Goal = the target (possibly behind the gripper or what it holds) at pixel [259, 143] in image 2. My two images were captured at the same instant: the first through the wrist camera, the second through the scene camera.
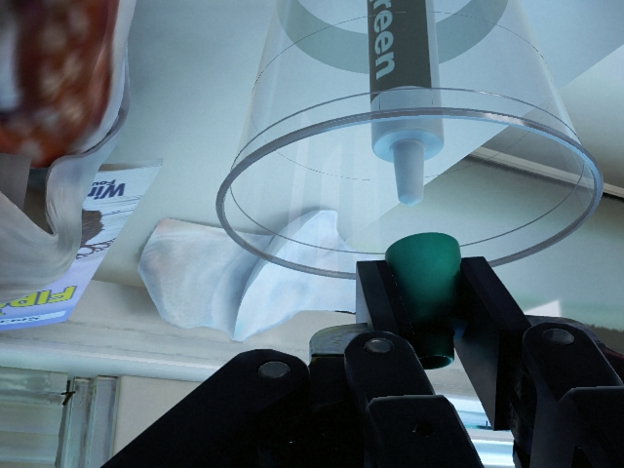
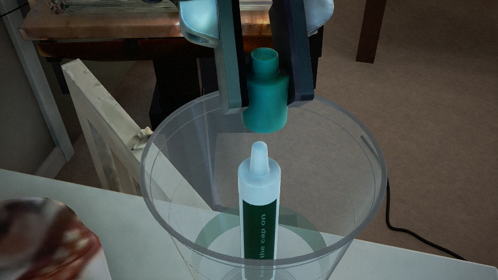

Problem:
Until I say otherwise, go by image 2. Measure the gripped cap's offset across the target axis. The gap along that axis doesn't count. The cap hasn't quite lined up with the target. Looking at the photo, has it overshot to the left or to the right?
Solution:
It has overshot to the right.
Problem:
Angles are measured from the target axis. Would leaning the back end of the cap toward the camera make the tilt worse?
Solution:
No
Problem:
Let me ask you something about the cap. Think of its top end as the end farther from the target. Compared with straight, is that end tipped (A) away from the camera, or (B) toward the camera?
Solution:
A
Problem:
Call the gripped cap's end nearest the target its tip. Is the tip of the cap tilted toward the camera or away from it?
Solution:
toward
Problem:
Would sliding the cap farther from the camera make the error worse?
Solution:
Yes
